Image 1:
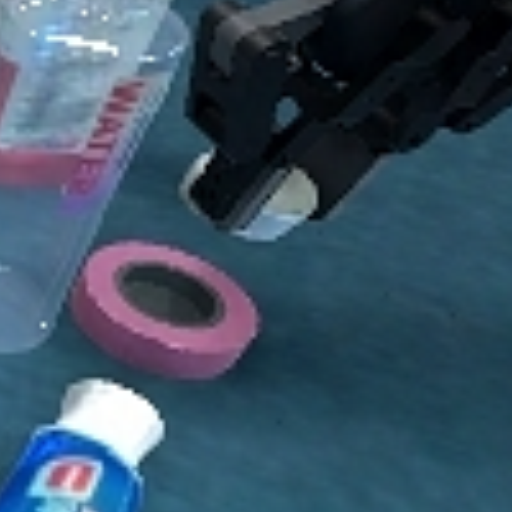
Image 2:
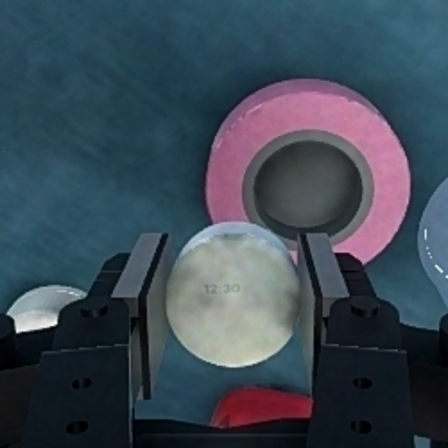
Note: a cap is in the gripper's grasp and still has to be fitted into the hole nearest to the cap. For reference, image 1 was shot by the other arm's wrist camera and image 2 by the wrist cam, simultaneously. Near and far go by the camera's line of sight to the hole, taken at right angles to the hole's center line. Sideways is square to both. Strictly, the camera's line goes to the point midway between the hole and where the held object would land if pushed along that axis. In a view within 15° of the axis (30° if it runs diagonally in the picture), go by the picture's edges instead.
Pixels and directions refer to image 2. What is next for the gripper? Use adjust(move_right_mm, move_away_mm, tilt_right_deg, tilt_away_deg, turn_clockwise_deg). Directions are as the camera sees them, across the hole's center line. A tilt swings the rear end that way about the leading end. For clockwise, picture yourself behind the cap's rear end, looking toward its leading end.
adjust(21.7, -7.3, -1, 16, 0)

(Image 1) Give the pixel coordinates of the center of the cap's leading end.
(242, 206)

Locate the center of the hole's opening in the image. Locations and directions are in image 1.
(168, 293)

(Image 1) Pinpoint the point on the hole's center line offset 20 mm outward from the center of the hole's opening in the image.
(189, 259)

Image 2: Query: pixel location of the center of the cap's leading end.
(235, 282)

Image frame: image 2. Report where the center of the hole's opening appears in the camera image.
(307, 192)

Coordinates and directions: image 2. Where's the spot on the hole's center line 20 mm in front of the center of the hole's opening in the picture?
(313, 221)

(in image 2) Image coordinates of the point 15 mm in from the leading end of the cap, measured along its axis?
(233, 299)

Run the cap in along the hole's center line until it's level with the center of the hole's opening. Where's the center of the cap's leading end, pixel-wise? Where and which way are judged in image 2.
(238, 219)

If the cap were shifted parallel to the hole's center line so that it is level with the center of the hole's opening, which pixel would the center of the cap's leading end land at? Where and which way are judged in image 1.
(200, 271)
